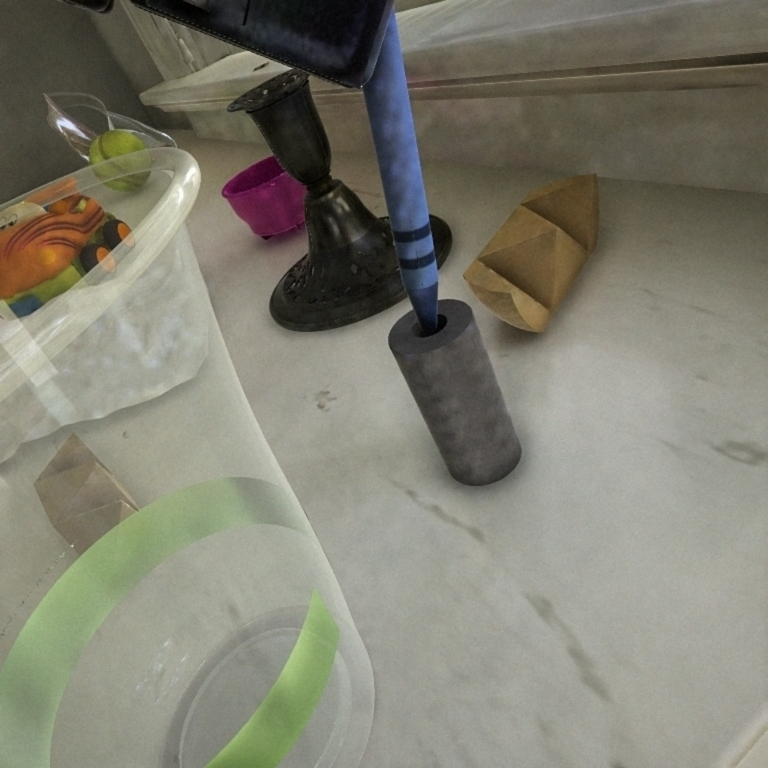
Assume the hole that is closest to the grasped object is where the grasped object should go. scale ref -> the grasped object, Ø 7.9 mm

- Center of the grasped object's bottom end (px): x=429, y=329
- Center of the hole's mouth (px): x=429, y=325
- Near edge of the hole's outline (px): x=433, y=334
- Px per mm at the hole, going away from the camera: 2.2
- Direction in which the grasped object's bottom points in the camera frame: [0.20, 0.79, 0.58]
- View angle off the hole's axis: 59 deg
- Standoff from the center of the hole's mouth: 2 mm

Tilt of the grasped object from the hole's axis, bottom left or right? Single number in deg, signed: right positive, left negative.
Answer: -10

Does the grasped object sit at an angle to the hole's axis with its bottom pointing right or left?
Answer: Left

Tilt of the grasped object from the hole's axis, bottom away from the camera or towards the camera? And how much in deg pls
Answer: 0 deg

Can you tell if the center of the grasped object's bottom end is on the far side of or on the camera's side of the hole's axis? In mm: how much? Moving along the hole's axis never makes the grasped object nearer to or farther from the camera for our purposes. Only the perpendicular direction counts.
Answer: 5 mm to the camera's side

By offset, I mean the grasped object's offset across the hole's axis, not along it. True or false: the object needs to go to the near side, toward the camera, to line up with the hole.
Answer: False
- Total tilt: 10 deg
